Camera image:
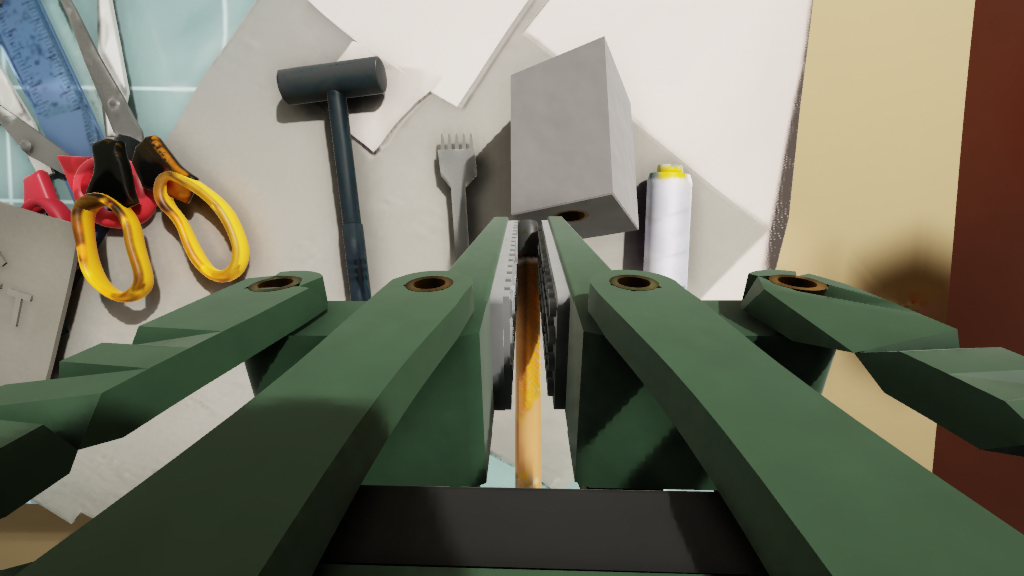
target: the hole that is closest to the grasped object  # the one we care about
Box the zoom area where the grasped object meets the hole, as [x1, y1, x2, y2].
[440, 140, 640, 340]
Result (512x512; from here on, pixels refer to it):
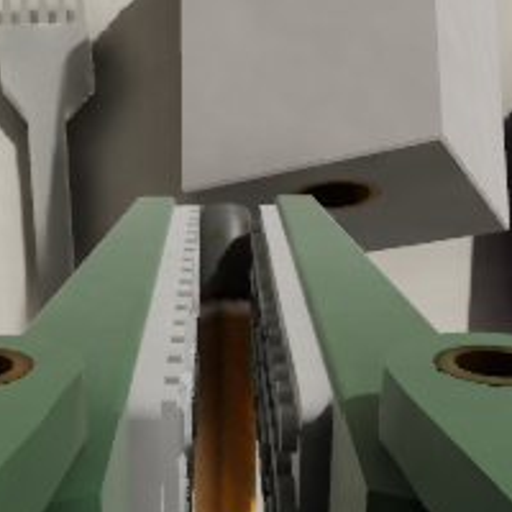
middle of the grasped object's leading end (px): (224, 211)
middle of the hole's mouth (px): (333, 195)
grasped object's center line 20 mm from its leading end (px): (224, 357)
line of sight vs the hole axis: 69°
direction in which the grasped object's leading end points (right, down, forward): [0.01, -0.98, 0.18]
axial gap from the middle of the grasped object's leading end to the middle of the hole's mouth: 7.2 mm
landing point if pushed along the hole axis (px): (223, 160)
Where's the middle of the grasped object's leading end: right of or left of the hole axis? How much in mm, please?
15.4 mm left
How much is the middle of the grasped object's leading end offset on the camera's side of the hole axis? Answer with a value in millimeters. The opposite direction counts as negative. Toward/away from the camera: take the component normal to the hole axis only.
+15.1
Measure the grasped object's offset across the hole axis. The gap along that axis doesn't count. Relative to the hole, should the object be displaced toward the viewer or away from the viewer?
Away from the viewer
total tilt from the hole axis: 1°
